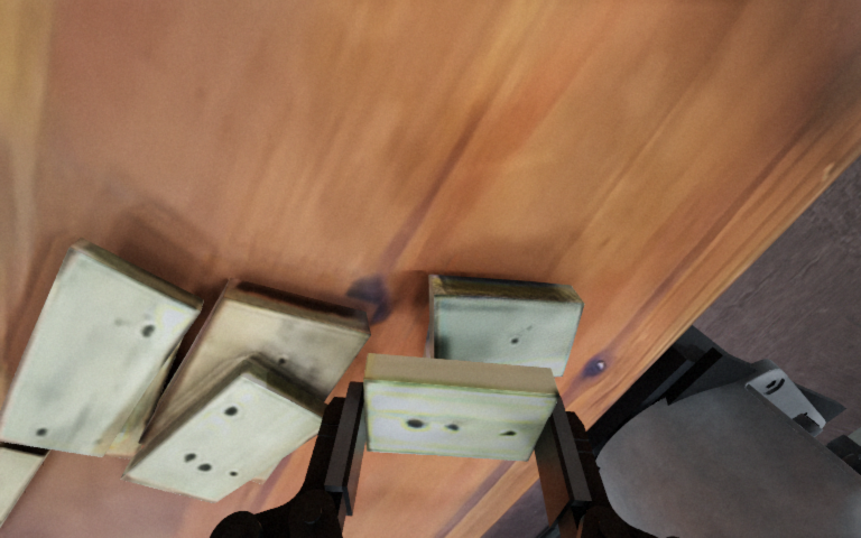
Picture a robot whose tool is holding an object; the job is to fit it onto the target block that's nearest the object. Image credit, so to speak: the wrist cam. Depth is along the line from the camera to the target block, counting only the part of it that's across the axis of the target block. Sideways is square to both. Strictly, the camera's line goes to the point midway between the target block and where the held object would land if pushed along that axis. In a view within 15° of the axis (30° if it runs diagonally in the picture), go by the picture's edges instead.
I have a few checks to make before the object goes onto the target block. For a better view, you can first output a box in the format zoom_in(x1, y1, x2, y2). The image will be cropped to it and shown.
zoom_in(210, 38, 710, 538)
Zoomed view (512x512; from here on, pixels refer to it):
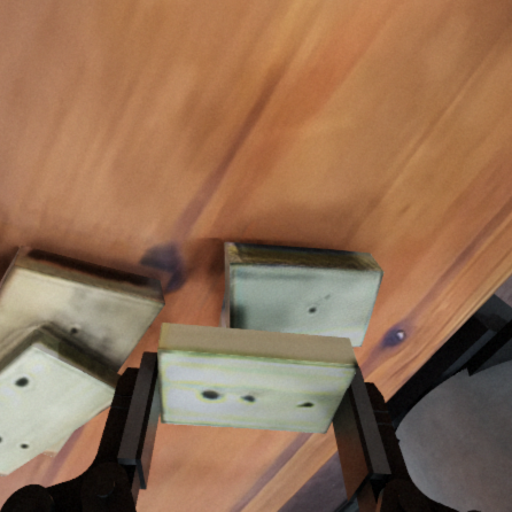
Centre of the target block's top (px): (304,310)
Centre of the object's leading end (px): (248,369)
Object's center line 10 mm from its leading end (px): (249,394)
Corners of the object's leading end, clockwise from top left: (159,321), (351,335), (320,407), (163,396)
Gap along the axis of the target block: 21.5 mm
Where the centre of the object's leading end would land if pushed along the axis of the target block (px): (235,328)
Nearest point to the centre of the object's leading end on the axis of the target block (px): (325,348)
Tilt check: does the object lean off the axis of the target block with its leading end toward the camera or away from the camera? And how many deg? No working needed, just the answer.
1° toward
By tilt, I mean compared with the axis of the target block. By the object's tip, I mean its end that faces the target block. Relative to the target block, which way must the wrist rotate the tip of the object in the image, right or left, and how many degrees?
Left, 15 degrees
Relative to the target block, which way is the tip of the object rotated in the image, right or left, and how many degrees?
Right, 15 degrees
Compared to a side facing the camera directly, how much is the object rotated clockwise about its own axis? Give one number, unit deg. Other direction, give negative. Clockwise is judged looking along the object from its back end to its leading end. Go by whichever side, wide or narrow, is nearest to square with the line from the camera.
7
